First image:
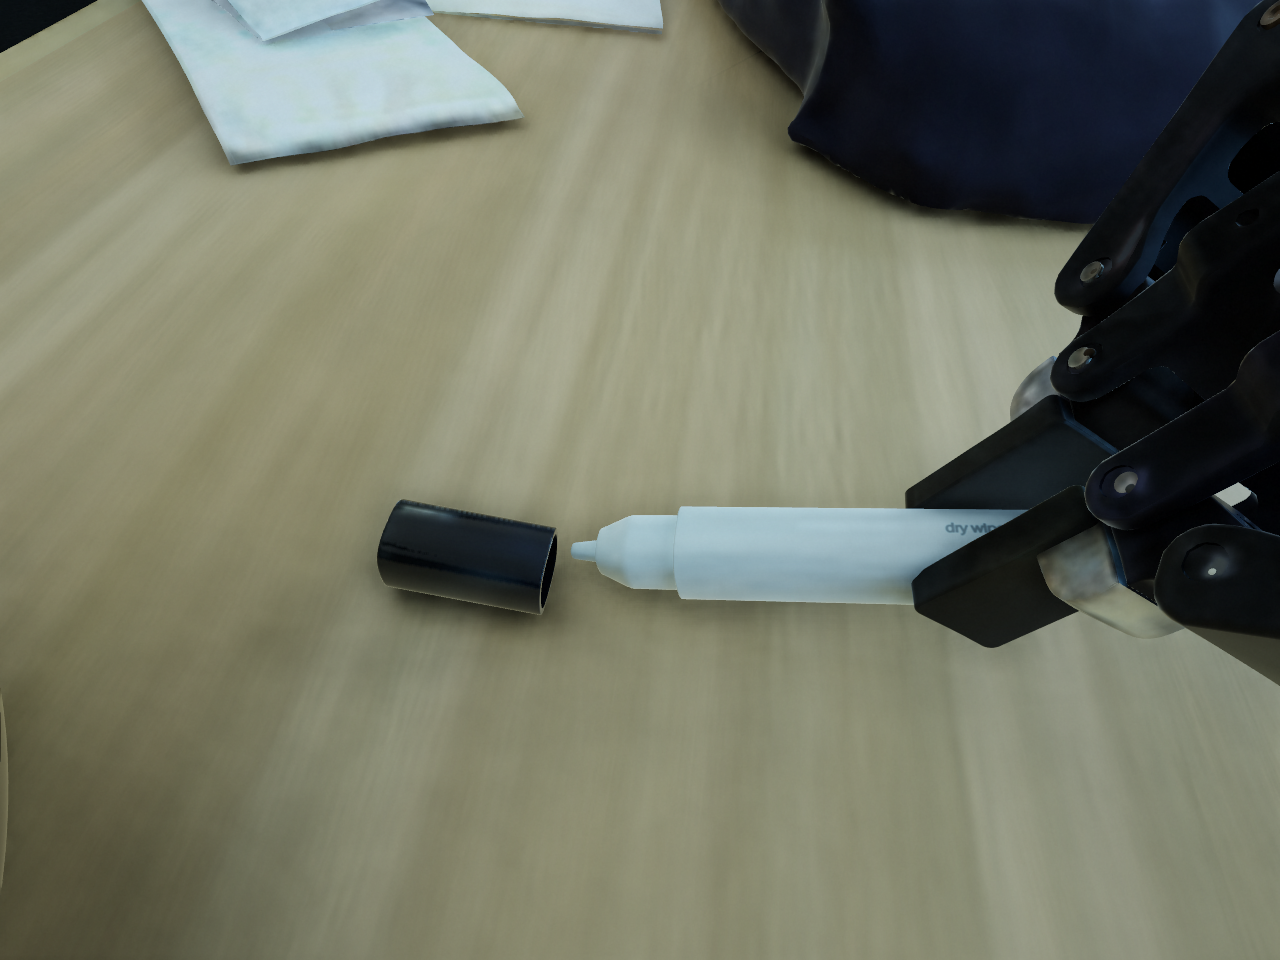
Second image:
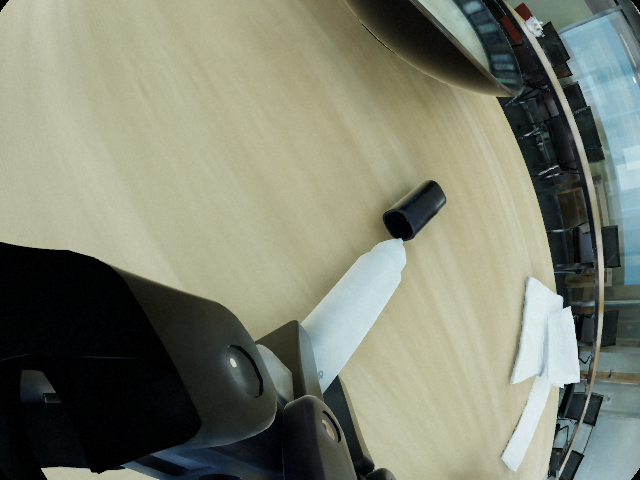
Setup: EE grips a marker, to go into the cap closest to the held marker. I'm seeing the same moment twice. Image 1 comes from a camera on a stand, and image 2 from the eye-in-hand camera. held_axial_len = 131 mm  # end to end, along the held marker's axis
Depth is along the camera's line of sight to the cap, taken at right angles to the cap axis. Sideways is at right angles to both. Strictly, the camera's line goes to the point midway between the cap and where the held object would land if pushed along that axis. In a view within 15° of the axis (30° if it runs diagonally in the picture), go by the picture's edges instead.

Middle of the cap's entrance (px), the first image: (549, 571)
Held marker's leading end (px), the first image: (570, 550)
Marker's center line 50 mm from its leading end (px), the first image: (798, 554)
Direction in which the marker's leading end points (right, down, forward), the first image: [-0.97, 0.00, 0.23]
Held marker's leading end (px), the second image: (400, 240)
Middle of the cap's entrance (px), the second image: (398, 225)
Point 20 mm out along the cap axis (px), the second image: (373, 248)
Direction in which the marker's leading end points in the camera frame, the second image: [0.57, -0.49, 0.66]
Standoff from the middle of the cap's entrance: 3.5 mm
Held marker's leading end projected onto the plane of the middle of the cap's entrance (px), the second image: (404, 236)
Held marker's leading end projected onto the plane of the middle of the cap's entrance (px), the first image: (555, 547)
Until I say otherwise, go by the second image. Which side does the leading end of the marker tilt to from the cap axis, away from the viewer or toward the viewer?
Away
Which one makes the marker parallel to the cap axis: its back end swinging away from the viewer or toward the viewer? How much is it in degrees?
Away, 14 deg
